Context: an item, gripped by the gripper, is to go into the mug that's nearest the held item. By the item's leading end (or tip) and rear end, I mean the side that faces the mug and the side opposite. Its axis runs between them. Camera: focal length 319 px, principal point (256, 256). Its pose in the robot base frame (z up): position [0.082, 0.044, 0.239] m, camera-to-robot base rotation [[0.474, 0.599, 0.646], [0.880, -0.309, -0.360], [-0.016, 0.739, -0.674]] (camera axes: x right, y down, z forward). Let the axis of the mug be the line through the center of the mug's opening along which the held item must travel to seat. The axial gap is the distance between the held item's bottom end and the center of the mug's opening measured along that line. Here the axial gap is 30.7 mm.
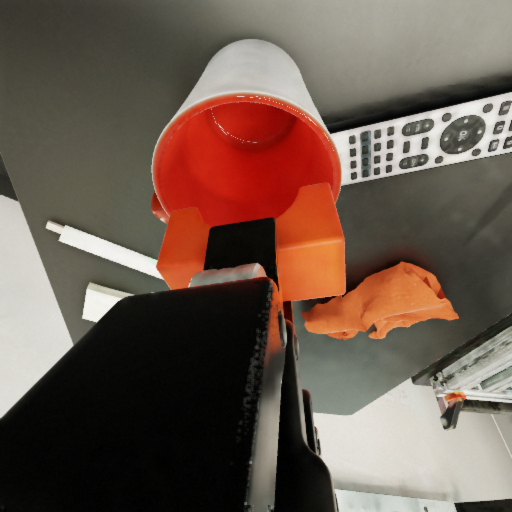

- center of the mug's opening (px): (246, 190)
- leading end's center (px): (255, 224)
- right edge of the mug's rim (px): (333, 195)
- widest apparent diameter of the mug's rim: 176 px
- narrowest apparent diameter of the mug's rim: 147 px
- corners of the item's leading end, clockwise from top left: (170, 209), (329, 180), (332, 237), (196, 259)
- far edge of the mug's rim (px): (245, 250)
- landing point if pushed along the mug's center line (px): (256, 180)
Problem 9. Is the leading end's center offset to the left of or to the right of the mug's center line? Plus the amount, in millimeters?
right, 4.2 mm
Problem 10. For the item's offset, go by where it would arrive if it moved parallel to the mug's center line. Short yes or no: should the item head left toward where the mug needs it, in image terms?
Yes
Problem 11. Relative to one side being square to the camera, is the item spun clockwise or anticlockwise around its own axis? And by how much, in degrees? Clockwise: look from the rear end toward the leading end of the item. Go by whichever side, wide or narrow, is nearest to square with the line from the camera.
anticlockwise, 13°
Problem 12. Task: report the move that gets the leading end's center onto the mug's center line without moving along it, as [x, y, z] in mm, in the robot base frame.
[3.1, -6.8, 0.0]
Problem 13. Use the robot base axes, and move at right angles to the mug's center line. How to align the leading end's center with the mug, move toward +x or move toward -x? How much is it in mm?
+x, 3.1 mm
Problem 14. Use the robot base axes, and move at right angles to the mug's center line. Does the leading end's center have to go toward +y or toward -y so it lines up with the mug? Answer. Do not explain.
-y
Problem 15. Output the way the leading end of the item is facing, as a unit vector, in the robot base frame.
[0.00, -0.02, -1.00]
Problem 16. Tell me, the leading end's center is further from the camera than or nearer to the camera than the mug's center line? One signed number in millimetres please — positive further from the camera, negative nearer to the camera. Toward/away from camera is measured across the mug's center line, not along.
-6.1
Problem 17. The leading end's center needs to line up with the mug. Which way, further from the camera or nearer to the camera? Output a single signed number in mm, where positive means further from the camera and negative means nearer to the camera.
6.1
